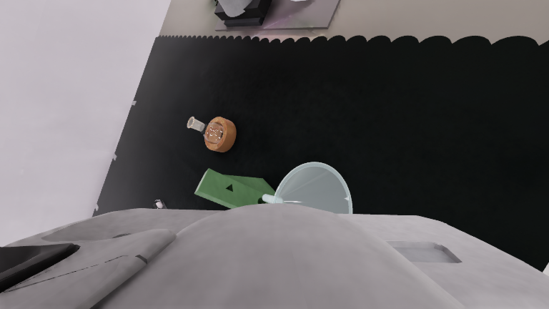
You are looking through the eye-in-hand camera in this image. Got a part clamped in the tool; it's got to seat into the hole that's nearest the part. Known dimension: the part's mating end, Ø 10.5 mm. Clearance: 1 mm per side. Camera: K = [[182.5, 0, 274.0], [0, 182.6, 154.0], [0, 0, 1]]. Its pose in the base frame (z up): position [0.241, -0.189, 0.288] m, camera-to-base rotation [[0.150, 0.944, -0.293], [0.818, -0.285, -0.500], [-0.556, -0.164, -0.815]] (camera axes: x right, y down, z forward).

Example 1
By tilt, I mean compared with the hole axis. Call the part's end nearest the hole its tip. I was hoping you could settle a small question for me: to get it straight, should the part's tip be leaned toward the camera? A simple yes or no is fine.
Yes
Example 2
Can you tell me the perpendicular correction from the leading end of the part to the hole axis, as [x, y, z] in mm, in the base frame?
[4.9, -2.1, 4.5]
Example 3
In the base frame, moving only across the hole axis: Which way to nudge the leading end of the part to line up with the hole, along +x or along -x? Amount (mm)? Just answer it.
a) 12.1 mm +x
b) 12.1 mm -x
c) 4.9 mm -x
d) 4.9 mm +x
d
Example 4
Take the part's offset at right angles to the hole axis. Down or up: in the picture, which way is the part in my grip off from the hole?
up
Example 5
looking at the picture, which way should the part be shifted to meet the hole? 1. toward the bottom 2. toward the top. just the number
1
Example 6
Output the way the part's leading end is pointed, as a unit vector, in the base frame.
[-0.25, -0.84, -0.48]
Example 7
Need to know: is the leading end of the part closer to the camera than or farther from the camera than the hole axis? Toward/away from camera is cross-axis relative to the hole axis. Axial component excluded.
farther
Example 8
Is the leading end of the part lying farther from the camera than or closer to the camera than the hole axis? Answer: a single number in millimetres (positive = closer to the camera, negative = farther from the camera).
-5.6
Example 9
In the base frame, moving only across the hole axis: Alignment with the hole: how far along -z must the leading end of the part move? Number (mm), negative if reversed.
-4.5
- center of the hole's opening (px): (261, 201)
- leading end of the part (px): (265, 197)
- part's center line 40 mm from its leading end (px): (279, 201)
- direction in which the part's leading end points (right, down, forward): [-0.46, 0.08, 0.88]
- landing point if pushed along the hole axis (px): (264, 198)
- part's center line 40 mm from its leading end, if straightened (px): (280, 193)
